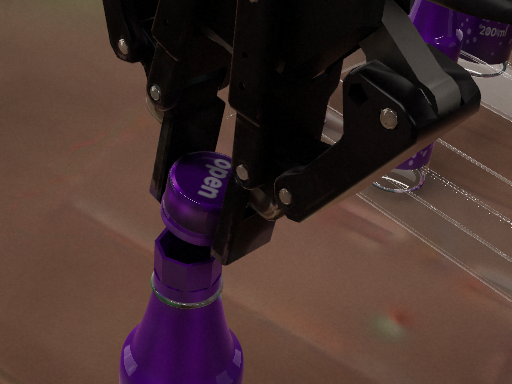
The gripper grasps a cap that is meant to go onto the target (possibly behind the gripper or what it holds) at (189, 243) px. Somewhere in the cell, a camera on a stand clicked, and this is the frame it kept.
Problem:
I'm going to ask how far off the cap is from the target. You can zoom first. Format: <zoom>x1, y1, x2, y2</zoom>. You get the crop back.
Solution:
<zoom>140, 150, 290, 300</zoom>
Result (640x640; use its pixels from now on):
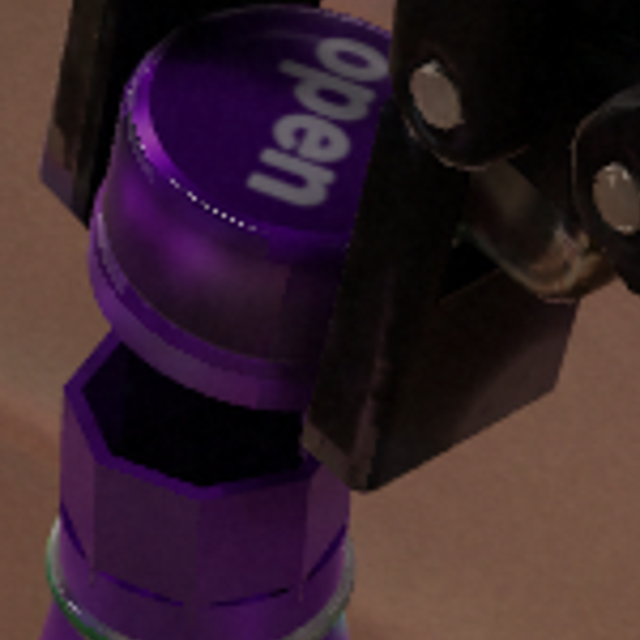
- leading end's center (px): [269, 273]
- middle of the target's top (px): [210, 399]
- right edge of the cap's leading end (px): [450, 300]
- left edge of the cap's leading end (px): [86, 247]
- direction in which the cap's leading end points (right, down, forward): [-0.21, 0.70, 0.68]
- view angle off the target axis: 48°
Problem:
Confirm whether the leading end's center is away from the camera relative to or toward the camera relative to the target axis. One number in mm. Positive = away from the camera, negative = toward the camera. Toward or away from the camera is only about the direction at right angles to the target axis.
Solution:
1
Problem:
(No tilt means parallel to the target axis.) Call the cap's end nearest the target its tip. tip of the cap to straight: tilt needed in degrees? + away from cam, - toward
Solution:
-6°
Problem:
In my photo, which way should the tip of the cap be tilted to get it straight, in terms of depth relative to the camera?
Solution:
Toward the camera
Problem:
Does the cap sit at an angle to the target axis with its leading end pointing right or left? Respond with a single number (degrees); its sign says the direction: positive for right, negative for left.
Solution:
-6
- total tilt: 9°
